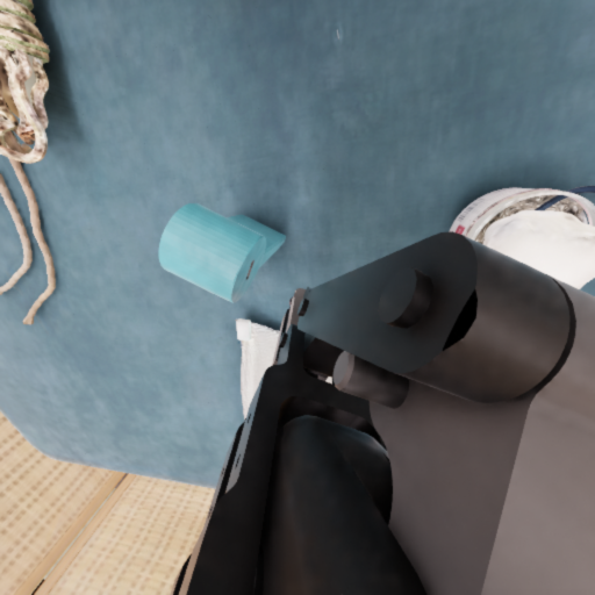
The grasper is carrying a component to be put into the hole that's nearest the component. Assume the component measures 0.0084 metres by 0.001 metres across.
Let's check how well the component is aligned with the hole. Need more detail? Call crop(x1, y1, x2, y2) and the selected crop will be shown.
crop(210, 220, 330, 340)
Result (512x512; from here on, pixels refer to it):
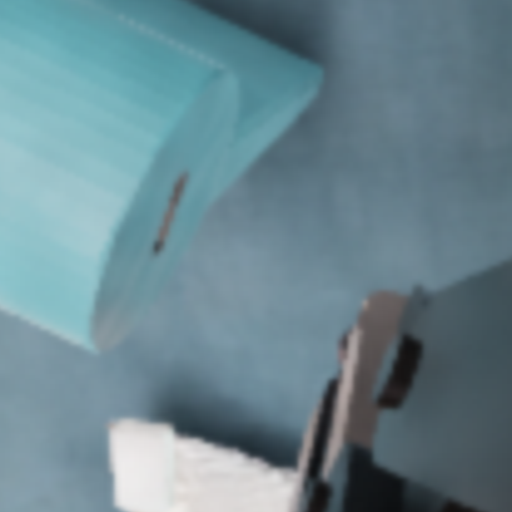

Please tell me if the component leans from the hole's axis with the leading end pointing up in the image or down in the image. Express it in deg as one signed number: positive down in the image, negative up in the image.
1

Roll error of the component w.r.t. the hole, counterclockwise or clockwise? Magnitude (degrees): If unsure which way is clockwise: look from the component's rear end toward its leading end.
Can't tell exactly from this view: somewhere between 23° clockwise and 11° counterclockwise. A closer look or another angle would help.

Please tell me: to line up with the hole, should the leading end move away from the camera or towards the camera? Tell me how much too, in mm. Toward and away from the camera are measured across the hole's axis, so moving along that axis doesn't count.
Hard to tell from this view: somewhere between 6.0 mm towards and 6.0 mm away. A closer look or another angle would help.
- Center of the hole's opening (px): (169, 215)
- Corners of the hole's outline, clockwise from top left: (177, 180), (189, 171), (162, 247), (150, 258)
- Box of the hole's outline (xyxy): [150, 171, 189, 258]
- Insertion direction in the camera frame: [-0.90, -0.44, 0.01]
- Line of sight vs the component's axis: 88°
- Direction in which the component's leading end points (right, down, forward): [-0.90, -0.43, 0.02]
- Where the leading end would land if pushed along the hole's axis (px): (152, 248)
